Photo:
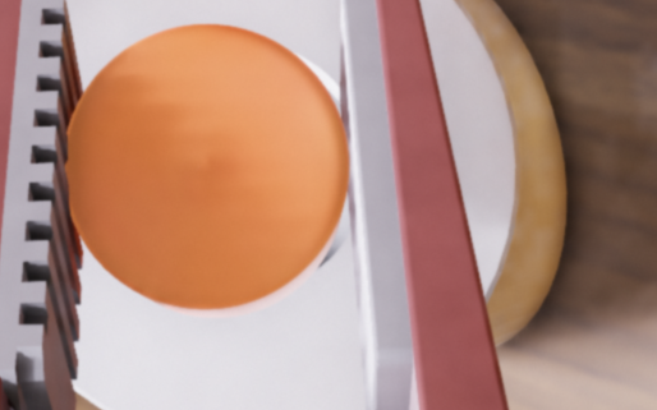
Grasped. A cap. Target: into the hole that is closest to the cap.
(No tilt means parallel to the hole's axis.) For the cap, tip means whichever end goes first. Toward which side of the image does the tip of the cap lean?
Left
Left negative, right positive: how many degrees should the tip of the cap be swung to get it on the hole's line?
1.6°
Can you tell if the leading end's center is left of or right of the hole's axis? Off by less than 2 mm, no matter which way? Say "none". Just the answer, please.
none
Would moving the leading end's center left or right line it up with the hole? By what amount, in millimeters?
right, 1 mm
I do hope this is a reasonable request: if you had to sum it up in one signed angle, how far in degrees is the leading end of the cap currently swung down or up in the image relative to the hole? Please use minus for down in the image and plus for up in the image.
-2.2°
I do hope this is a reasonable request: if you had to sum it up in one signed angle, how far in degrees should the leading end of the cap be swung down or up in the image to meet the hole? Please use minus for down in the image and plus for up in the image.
+2.2°
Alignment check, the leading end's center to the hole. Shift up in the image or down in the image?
up
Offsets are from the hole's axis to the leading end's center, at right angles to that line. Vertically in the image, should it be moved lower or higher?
Higher
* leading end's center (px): (216, 189)
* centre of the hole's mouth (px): (241, 166)
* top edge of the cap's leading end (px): (216, 64)
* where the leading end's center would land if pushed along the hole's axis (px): (231, 202)
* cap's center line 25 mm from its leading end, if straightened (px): (197, 172)
